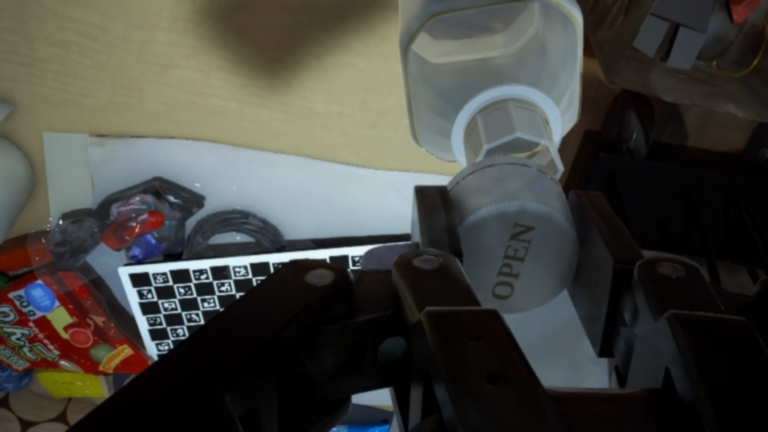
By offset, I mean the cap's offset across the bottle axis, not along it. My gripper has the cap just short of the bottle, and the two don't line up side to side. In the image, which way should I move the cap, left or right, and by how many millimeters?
Right, 6 mm
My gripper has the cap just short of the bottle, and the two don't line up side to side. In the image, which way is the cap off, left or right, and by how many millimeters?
Left, 6 mm
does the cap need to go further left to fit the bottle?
no
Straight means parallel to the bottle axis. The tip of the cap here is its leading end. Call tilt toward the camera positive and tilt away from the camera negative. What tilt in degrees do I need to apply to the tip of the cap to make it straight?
+7°
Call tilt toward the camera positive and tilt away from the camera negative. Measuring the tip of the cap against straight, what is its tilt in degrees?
-7°
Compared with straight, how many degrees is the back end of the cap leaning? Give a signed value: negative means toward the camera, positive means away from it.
-7°
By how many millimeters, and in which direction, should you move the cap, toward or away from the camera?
7 mm away from the camera
